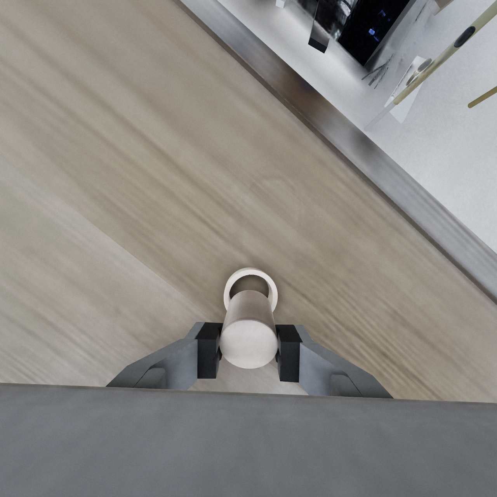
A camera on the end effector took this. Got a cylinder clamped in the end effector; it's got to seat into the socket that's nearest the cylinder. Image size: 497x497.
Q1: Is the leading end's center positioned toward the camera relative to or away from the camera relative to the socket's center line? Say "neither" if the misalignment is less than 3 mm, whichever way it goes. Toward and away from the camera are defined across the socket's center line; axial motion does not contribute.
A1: Away
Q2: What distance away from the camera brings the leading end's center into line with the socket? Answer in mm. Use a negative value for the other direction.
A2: -5
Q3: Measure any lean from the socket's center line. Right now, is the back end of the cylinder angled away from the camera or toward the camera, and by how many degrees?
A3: Away from the camera, 11.2 degrees
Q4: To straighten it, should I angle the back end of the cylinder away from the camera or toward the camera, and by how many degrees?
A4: Toward the camera, 11.2 degrees
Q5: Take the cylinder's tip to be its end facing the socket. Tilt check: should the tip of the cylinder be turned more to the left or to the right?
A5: left
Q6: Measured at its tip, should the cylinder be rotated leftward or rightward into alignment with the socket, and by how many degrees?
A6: Leftward, 10.9°
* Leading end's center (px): (249, 309)
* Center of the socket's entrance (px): (251, 297)
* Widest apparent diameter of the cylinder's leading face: 43 px
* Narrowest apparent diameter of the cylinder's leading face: 38 px
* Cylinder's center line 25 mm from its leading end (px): (248, 339)
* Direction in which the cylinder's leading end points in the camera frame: [0.03, -0.22, 0.97]
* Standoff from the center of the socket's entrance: 8 mm
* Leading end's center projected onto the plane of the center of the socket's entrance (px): (248, 304)
